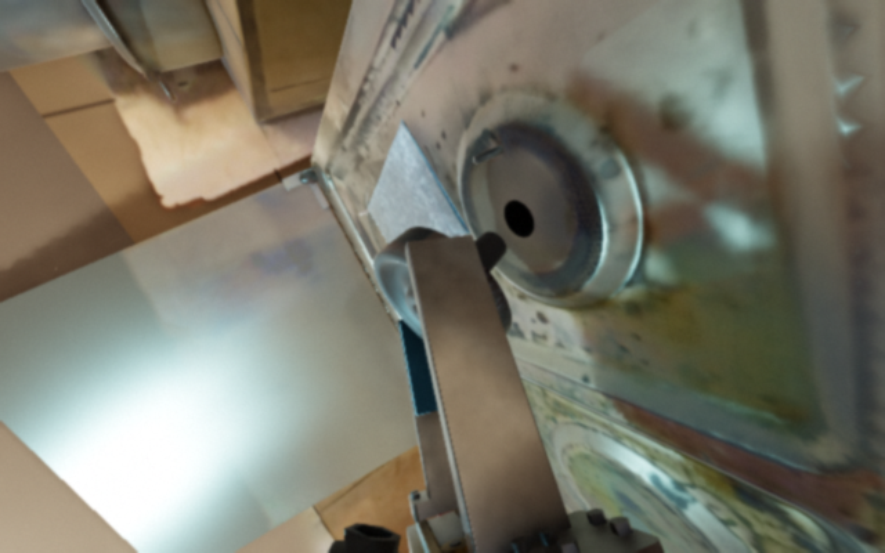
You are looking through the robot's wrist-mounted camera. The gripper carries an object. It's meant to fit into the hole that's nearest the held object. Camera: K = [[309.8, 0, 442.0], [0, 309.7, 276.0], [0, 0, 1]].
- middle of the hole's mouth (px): [518, 219]
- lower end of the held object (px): [495, 242]
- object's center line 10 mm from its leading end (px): [483, 254]
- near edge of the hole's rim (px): [530, 211]
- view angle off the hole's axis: 50.3°
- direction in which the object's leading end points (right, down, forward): [0.64, -0.62, 0.45]
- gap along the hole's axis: 22 mm
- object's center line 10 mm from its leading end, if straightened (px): [480, 251]
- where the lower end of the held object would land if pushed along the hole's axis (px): [525, 224]
